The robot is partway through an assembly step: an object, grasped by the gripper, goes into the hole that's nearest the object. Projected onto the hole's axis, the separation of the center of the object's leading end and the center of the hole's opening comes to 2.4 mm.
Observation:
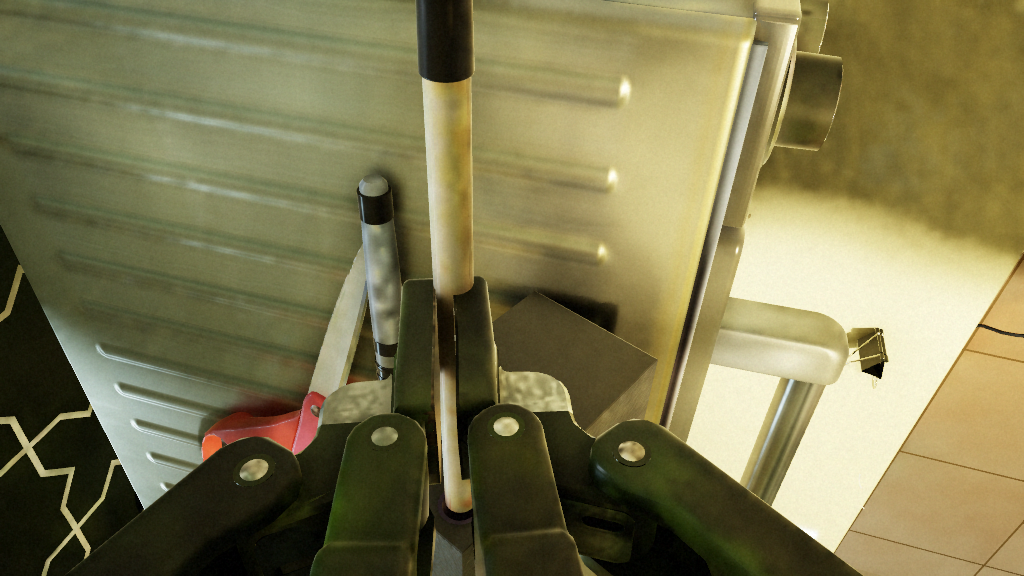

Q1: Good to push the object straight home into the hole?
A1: Yes. It's lined up and straight, so push it straight in.
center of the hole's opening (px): [460, 504]
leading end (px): [460, 500]
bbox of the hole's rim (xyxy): [442, 489, 478, 520]
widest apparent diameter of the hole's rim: 36 px
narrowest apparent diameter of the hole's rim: 31 px
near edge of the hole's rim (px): [460, 520]
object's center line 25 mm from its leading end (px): [458, 435]
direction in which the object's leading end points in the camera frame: [-0.02, 0.79, 0.61]
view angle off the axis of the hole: 34°
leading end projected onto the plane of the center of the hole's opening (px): [460, 505]
